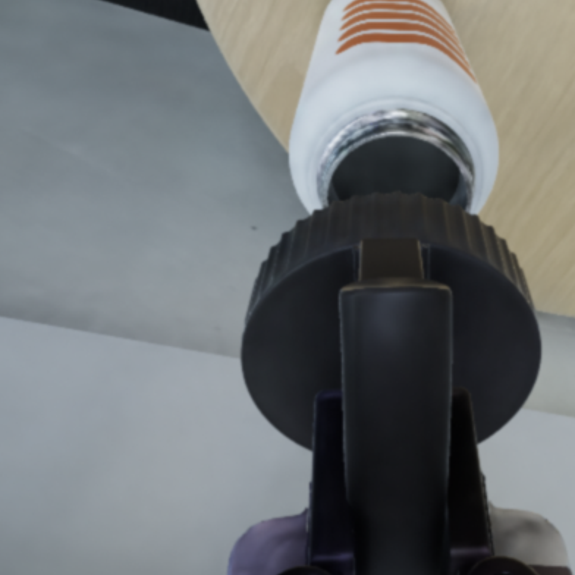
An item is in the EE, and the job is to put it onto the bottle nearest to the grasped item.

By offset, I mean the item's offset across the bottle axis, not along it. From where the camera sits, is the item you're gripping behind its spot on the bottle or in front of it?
In front

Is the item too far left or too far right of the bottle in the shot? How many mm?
Left, 3.7 mm

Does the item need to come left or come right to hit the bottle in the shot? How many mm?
Right, 3.7 mm
